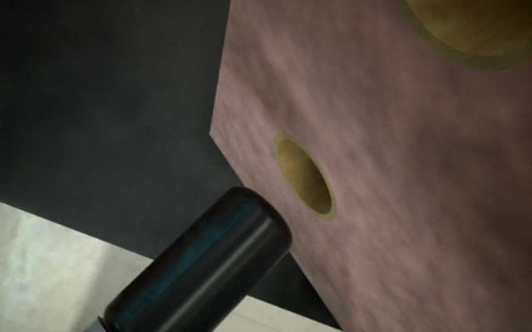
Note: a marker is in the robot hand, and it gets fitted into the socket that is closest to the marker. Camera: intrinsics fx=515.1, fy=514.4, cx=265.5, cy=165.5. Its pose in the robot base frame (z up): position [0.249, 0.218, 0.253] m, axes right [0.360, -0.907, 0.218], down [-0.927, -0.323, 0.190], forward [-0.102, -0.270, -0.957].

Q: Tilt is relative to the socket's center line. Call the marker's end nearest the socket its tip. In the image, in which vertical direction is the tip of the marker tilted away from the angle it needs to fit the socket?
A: Up
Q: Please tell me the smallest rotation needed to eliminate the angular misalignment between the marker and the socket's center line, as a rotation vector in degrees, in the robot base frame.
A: [-4, 0, -12]
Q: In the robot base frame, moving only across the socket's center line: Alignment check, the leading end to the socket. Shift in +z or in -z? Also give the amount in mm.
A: -z, 9.8 mm
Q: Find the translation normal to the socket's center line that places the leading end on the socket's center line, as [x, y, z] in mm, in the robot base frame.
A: [-3.1, -0.1, -9.8]
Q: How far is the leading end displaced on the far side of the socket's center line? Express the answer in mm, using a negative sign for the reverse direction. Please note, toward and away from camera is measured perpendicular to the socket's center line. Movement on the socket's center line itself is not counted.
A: -10.1
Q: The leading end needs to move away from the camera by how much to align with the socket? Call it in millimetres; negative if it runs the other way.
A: 10.1
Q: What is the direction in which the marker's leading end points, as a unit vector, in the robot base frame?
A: [0.83, -0.49, -0.26]
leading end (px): x=267, y=211
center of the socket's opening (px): x=303, y=177
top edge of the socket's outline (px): x=280, y=140
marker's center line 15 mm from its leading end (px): x=191, y=287
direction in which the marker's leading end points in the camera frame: [0.68, -0.66, 0.30]
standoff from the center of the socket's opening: 11.5 mm
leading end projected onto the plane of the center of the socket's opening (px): x=328, y=171
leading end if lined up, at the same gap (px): x=247, y=212
